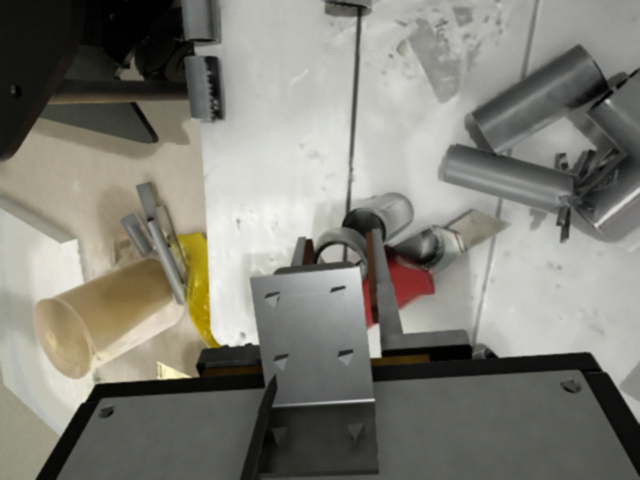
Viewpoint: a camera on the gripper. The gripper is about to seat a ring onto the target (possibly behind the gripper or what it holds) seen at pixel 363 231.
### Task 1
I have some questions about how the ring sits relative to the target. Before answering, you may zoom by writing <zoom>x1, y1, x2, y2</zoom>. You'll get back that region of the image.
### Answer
<zoom>320, 190, 430, 300</zoom>
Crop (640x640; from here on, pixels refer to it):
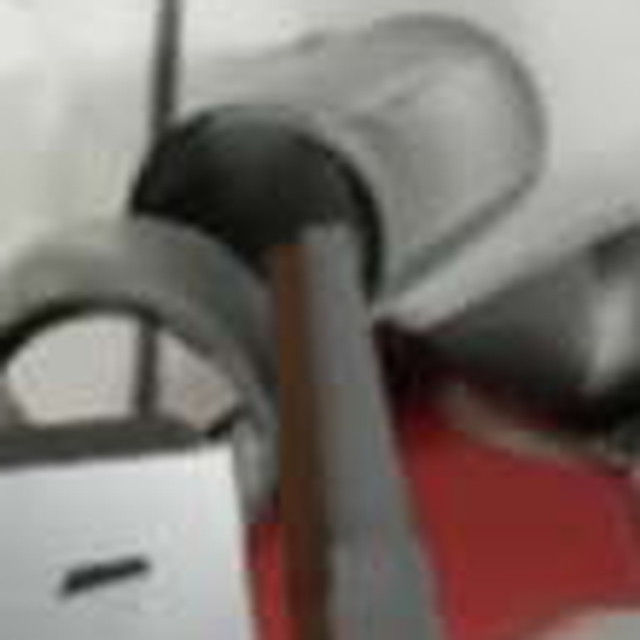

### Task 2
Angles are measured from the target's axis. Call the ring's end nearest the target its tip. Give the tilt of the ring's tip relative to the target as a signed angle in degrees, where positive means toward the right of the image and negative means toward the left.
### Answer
-21°

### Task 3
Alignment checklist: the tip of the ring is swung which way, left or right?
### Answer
left

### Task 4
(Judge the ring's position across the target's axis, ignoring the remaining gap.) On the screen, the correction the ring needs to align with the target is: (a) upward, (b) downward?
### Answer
(a) upward
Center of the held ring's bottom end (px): x=129, y=351
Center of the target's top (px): x=251, y=240
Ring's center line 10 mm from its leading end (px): x=123, y=398
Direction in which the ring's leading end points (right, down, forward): [0.09, -0.37, 0.93]
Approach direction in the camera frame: [0.44, -0.28, 0.85]
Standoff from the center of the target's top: 17.7 mm
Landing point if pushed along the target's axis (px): x=206, y=292
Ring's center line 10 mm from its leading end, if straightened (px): x=80, y=388
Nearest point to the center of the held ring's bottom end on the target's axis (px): x=175, y=296
